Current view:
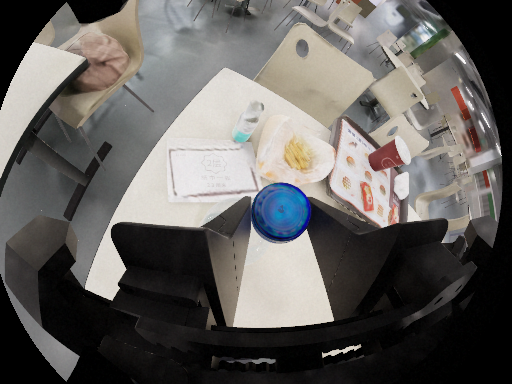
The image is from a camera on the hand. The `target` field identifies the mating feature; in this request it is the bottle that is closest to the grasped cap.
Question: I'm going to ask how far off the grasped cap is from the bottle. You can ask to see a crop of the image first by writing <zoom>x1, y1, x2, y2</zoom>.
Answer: <zoom>230, 170, 340, 280</zoom>
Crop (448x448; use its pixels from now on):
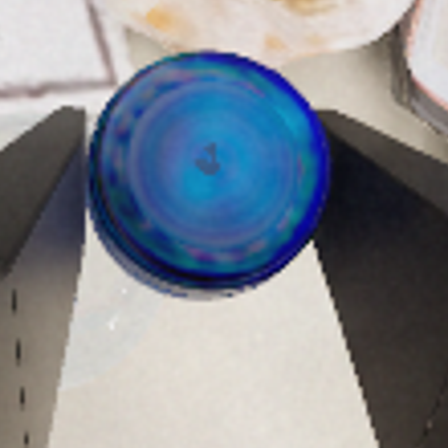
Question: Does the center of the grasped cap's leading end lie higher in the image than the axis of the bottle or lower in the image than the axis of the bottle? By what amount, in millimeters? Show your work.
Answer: Leading end at x=198, y=189, bottle at x=90, y=243
Gap along the axis ≈ 33.0 mm
Pushed straight on, it lands at x=117, y=206
Its miss has a component of 33.0 px toward the top of the picture
Scale that way ≈ 5.46 px/mm
Offset = 33.0 / 5.46 = 6.0 mm
So: Higher, 6.0 mm
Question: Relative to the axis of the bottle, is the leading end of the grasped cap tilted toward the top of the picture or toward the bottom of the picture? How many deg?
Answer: Down, 9°
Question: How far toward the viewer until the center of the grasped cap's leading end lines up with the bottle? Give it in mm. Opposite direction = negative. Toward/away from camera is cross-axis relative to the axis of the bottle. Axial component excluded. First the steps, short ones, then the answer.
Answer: Leading end at x=198, y=189, bottle at x=90, y=243
Gap along the axis ≈ 33.0 mm
Pushed straight on, it lands at x=117, y=206
Its miss has a component of 31.6 px away from the viewer
Scale that way ≈ 5.16 px/mm
Offset = 31.6 / 5.16 = 6.1 mm
So: 6.1
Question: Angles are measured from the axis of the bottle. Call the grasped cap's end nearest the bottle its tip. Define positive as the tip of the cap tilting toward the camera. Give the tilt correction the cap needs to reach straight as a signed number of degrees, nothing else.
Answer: 18
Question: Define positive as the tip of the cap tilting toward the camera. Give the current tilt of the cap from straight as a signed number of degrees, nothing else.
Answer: -18
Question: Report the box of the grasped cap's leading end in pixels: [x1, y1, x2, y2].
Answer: [86, 83, 307, 301]
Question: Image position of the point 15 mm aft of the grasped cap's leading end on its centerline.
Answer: x=213, y=163
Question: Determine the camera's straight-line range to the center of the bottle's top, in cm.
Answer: 13.7 cm
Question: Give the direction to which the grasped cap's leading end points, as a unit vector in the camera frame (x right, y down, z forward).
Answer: [-0.01, 0.34, 0.94]
